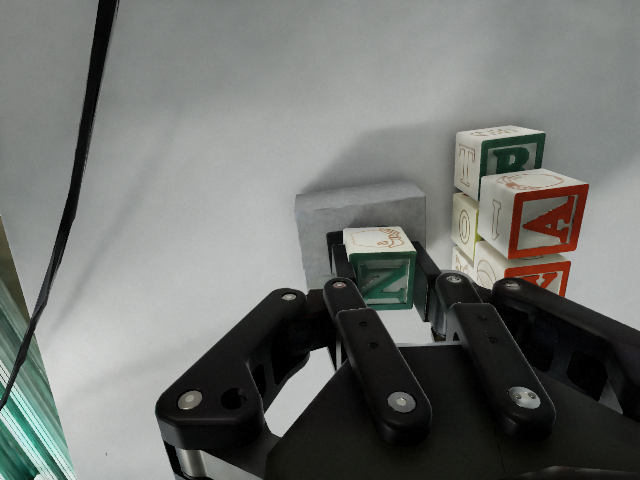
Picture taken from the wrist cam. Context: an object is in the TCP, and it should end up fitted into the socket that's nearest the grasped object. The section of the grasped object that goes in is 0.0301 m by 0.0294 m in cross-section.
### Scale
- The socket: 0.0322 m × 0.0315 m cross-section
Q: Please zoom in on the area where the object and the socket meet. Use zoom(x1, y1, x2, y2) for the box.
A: zoom(280, 160, 430, 310)
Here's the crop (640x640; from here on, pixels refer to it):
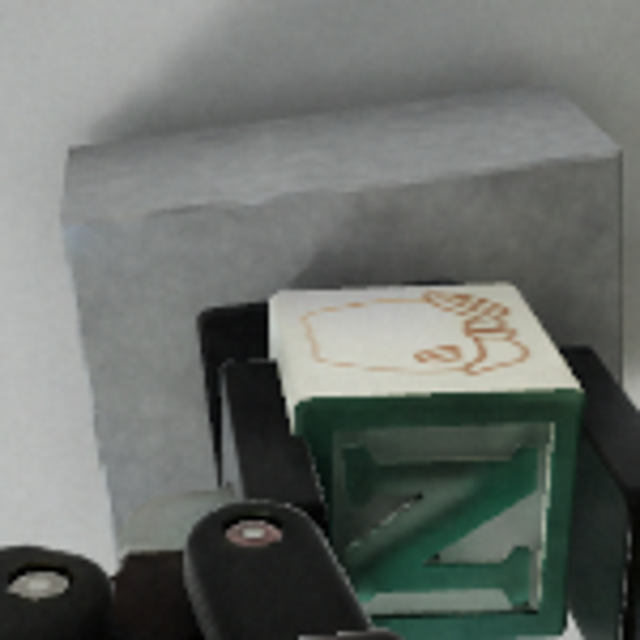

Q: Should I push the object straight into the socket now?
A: No. Twist the object 5° anticlockwise, as seen from its back end. Shift the object 6 mm to the left. Then slide it straight in.

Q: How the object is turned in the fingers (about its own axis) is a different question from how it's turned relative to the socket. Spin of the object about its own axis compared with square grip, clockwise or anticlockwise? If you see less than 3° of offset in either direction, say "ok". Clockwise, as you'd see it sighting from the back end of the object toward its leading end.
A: ok
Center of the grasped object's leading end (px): (389, 398)
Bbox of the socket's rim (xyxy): [195, 275, 472, 541]
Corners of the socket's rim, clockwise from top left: (195, 310), (460, 275), (472, 510), (225, 541)
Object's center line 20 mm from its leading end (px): (419, 478)
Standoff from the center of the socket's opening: 0 mm
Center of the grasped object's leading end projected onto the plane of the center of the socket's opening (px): (389, 397)
